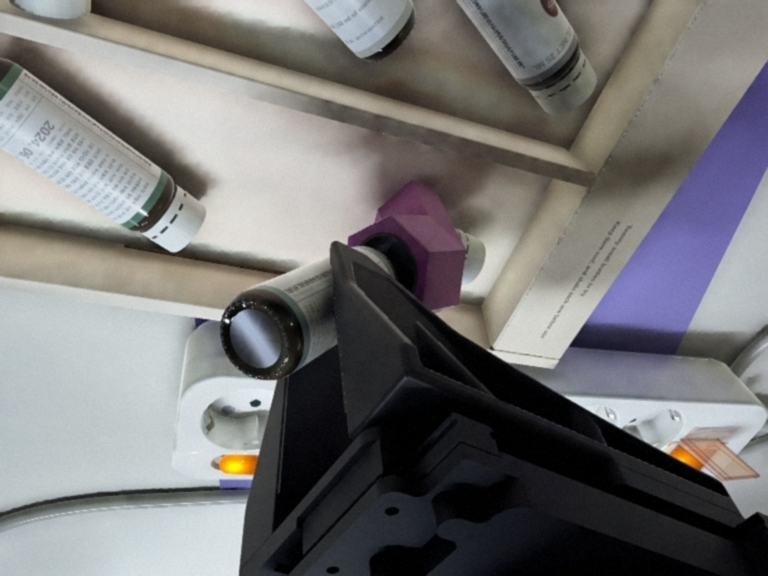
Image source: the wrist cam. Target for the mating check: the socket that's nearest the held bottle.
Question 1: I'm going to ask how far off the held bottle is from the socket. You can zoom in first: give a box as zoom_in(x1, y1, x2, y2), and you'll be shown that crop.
zoom_in(140, 90, 460, 410)
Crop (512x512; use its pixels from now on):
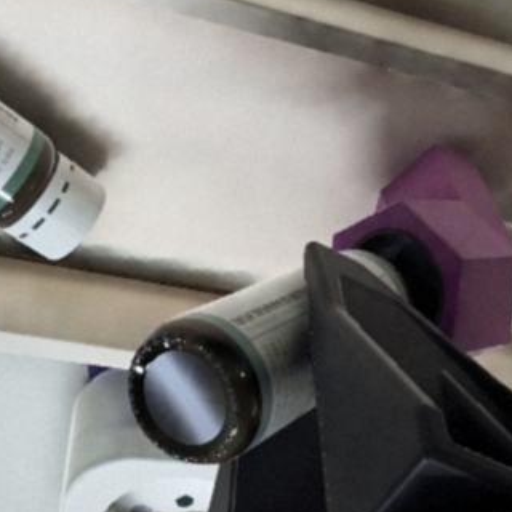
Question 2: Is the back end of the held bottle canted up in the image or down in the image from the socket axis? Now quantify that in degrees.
Down, 10 degrees
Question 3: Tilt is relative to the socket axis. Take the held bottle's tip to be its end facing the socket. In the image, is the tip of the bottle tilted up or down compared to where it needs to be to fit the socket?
up
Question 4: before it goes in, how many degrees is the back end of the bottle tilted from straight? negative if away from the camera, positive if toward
+10°
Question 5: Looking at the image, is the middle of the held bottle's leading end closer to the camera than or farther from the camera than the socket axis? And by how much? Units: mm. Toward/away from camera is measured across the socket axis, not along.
0 mm
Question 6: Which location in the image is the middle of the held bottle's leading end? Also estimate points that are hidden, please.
(377, 296)
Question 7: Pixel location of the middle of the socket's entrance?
(389, 292)
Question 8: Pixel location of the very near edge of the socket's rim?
(438, 287)
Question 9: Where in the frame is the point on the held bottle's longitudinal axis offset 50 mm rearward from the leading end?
(251, 362)
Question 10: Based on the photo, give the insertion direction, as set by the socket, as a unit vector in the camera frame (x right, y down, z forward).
[0.58, -0.08, 0.81]
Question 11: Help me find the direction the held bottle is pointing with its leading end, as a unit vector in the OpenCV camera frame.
[0.42, -0.24, 0.88]
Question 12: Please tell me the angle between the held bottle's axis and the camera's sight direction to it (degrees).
29 degrees
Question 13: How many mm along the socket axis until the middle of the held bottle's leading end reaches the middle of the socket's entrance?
4 mm
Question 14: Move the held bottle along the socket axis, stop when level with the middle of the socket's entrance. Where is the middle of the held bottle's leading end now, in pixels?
(388, 295)
